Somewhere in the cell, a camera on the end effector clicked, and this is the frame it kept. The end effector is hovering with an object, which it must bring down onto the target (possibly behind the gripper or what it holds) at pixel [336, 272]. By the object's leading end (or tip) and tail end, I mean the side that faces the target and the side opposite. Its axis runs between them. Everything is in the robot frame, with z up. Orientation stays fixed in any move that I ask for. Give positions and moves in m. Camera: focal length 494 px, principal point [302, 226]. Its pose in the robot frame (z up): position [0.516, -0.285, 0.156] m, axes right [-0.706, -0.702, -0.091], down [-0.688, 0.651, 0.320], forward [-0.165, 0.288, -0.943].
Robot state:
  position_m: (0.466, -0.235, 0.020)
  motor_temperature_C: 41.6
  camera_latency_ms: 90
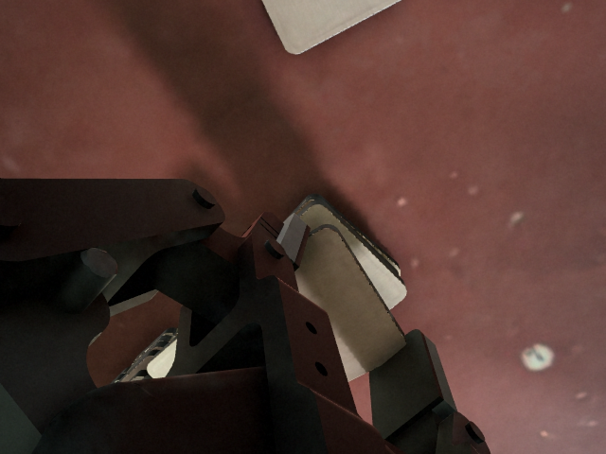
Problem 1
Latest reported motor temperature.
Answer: 41.6 C
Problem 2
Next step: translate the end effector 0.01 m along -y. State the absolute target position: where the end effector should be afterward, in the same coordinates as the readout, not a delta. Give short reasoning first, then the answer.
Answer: Now at (0.466, -0.235, 0.020)
Move by (0.000, -0.010, 0.000)
x: 0.466 + 0.000 = 0.466
y: -0.235 - 0.010 = -0.245
z: 0.020 + 0.000 = 0.020
So: (0.466, -0.245, 0.020)
